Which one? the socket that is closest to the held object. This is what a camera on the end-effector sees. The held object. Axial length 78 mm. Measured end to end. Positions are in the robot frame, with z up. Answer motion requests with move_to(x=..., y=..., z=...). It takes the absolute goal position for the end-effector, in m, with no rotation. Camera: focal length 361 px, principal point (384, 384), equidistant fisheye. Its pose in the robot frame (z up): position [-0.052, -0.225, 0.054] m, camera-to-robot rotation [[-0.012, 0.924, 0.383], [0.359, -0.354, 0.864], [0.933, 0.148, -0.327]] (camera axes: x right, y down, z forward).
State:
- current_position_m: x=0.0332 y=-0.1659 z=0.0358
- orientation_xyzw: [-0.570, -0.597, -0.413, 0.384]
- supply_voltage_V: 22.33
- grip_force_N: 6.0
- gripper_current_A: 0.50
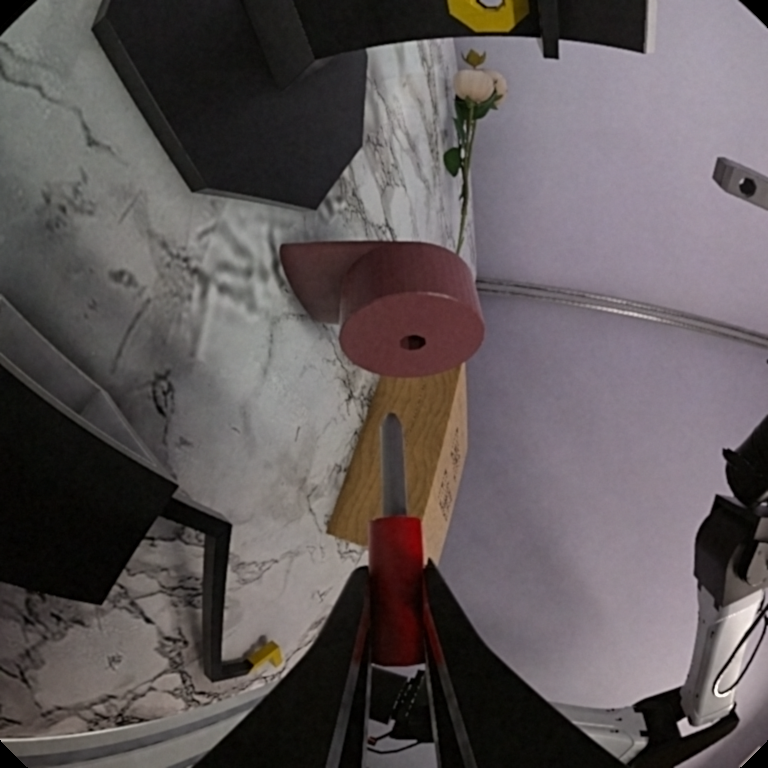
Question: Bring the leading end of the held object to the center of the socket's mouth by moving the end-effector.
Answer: move_to(x=0.0139, y=-0.1452, z=0.0362)

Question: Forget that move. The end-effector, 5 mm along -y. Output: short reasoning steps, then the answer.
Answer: Now at x=0.0332 y=-0.1659 z=0.0358
Move by x=0.0000 y=-0.0050 z=0.0000
x: 0.0332 + 0.0000 = 0.0332
y: -0.1659 - 0.0050 = -0.1709
z: 0.0358 + 0.0000 = 0.0358
So: move_to(x=0.0332, y=-0.1709, z=0.0358)
